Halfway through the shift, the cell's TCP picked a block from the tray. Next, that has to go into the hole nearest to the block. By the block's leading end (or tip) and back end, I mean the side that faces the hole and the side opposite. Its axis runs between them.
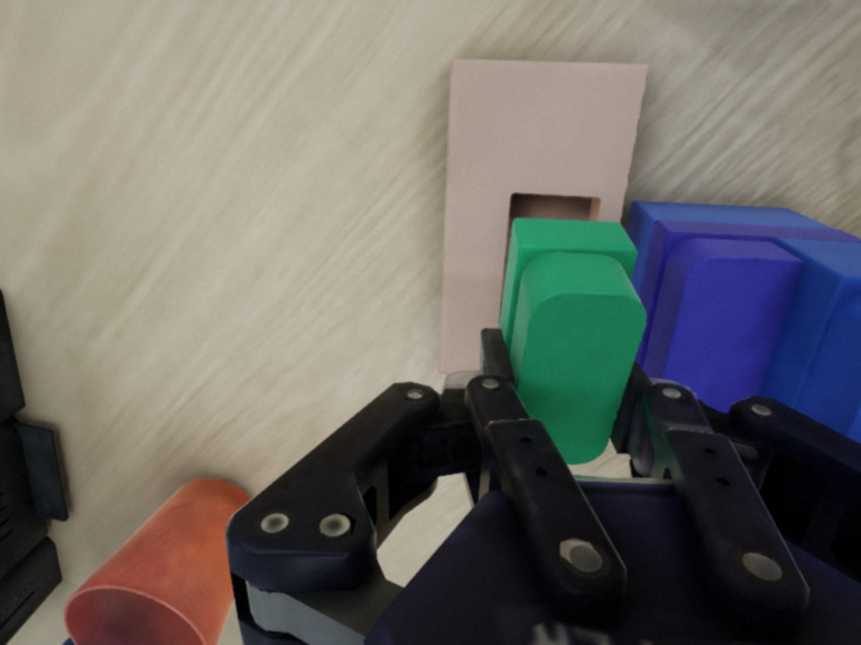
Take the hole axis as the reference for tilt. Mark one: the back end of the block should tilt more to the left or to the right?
left

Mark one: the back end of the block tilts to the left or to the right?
right

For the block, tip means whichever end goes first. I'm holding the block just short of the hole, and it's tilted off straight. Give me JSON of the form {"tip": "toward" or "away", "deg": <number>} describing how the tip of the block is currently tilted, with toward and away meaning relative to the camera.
{"tip": "toward", "deg": 11}

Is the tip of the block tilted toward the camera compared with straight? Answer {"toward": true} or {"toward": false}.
{"toward": true}

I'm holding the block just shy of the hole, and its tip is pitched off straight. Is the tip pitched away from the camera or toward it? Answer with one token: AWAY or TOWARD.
TOWARD

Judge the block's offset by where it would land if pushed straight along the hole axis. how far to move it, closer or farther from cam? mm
farther, 3 mm

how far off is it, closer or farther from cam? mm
closer, 3 mm

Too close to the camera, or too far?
Too close.
